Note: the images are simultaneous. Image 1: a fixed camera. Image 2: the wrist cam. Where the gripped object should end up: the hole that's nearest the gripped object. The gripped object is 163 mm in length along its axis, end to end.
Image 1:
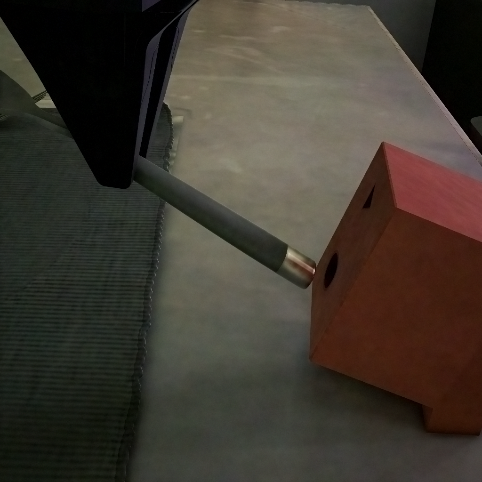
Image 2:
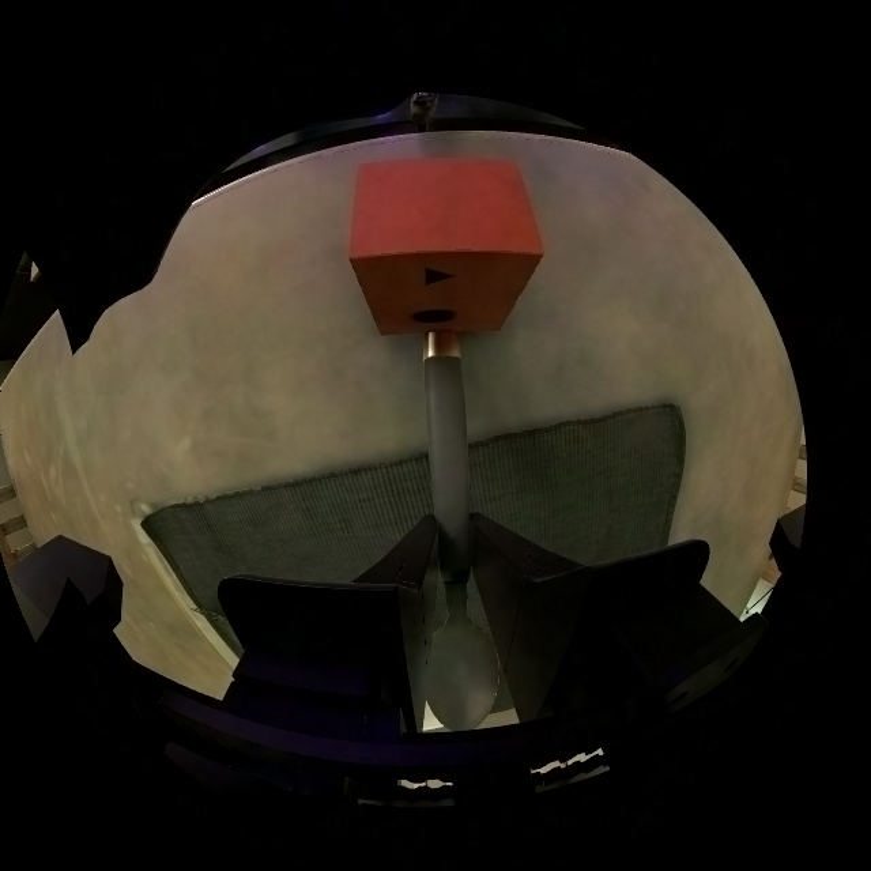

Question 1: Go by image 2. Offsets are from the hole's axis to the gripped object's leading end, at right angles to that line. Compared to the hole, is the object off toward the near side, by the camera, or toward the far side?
Toward the far side, 4.0 mm.
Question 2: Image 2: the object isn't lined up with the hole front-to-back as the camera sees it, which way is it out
back, away from the camera
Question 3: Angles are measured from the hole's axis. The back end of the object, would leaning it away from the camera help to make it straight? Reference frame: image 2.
Yes
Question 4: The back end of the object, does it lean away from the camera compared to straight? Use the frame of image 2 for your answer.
No
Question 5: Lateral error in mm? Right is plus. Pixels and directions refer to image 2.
2.1 mm
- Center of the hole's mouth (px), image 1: x=330, y=270
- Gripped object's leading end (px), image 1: x=310, y=275
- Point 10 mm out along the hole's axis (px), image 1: x=305, y=260
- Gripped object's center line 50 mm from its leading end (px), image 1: x=188, y=207
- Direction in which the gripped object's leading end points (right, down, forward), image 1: [0.86, 0.49, 0.14]
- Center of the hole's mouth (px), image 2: x=434, y=316
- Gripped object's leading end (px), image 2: x=440, y=334
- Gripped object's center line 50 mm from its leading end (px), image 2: x=448, y=456
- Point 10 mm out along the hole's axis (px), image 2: x=435, y=339
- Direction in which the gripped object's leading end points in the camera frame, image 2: [-0.05, -0.98, 0.20]
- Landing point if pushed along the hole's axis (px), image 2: x=439, y=320
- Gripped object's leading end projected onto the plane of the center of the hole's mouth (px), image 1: x=326, y=282
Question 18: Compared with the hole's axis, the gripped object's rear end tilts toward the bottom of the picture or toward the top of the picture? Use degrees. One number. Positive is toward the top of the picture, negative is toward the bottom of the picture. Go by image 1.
+8
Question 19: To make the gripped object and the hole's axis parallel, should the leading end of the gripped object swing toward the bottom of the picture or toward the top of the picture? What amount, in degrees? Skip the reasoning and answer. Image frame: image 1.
Up, 8 degrees
